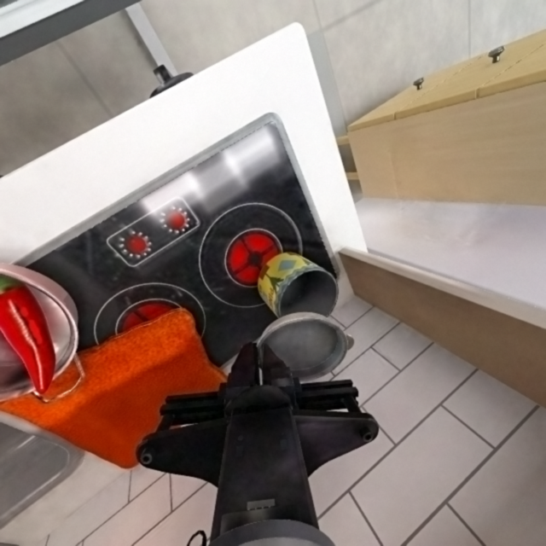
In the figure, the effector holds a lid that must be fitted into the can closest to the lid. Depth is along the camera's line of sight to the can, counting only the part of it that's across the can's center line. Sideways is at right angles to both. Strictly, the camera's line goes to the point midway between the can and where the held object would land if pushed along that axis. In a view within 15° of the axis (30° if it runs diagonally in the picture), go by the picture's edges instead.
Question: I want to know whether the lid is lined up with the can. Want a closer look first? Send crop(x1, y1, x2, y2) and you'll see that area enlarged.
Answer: crop(140, 240, 380, 480)
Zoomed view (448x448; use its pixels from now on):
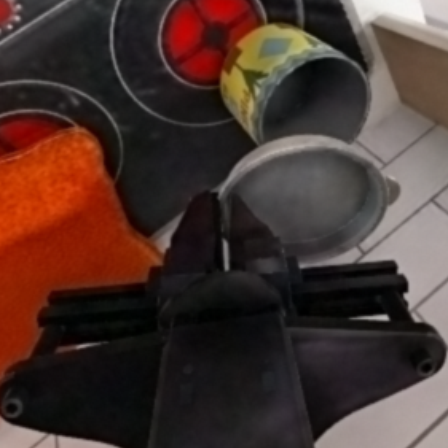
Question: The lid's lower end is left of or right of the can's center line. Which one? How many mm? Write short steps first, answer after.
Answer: Leading end at (298, 191), can at (317, 114)
Gap along the axis ≈ 37.4 mm
Pushed straight in, it lands at (258, 143)
Its miss has a component of 62.3 px left
Scale that way ≈ 2.11 px/mm
Offset = 62.3 / 2.11 = 29.5 mm
Answer: left, 29.5 mm
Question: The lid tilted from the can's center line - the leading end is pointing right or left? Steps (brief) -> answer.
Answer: Leading end at (298, 191)
10 mm back along its center line: (303, 212)
If it were straight, that would be at (311, 208)
The difference has a component of 9.3 px left
At about 2.72 px/mm, that's 9.3 / 2.72 = 3.4 mm
Its rear end leans asin(3.4 / 10) = 20° that way, so its leading end points right
Answer: right
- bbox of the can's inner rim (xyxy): [262, 57, 367, 167]
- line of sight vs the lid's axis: 49°
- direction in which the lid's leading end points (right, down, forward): [-0.08, -0.51, 0.86]
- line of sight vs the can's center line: 43°
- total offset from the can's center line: 32.4 mm
